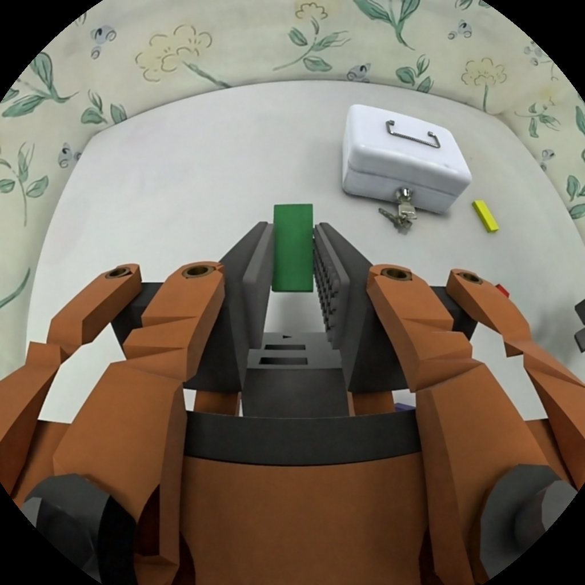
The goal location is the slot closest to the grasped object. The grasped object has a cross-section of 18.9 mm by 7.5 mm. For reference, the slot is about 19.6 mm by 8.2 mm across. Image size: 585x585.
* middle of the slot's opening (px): (284, 347)
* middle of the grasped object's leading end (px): (292, 291)
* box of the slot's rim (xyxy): [263, 344, 305, 350]
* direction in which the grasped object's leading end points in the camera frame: [-0.01, 1.00, -0.10]
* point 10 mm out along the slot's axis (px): (284, 327)
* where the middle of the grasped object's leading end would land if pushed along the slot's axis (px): (292, 347)
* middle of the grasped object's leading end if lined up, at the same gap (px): (284, 291)
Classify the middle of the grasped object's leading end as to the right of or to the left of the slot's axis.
right
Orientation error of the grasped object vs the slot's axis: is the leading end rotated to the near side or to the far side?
near side
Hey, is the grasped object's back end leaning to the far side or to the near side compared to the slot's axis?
far side
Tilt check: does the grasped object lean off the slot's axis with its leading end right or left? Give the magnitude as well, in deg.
left, 1°
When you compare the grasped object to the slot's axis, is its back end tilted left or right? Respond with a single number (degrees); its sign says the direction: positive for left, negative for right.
-1
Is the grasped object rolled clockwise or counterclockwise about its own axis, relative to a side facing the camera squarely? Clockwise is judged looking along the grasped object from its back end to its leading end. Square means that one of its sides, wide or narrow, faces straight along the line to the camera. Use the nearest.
clockwise
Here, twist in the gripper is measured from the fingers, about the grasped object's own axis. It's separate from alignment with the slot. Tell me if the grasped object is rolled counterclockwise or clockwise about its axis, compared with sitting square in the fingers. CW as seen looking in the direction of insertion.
clockwise
